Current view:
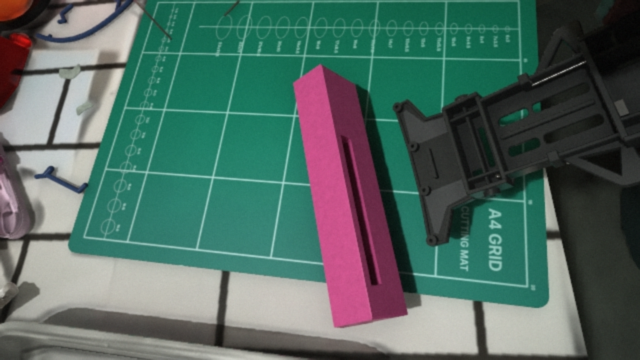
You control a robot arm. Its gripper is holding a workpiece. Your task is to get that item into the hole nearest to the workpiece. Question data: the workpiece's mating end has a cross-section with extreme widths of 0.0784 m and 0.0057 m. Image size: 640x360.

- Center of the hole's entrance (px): (360, 206)
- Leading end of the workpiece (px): (410, 172)
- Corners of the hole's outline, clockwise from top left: (340, 134), (350, 138), (381, 285), (371, 285)
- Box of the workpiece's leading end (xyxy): [391, 105, 432, 247]
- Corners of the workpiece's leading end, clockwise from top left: (391, 105), (396, 108), (432, 247), (427, 246)
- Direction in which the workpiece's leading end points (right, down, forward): [-0.75, 0.34, 0.57]
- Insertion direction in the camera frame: [-0.74, 0.35, 0.57]
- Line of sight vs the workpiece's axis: 67 degrees
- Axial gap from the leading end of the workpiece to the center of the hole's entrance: 27.5 mm
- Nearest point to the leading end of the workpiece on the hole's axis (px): (405, 188)
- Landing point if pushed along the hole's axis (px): (367, 190)
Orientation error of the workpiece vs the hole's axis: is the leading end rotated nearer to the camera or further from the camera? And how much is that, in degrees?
0 degrees
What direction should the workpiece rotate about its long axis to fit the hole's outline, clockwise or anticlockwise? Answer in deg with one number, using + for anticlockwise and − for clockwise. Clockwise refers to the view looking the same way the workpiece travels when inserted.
-1
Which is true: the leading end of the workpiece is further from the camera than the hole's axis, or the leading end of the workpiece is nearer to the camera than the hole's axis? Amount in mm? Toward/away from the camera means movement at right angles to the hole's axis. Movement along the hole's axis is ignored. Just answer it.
Further, 13.6 mm
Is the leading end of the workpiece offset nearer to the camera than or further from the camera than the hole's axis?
Further
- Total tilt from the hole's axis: 1 degree
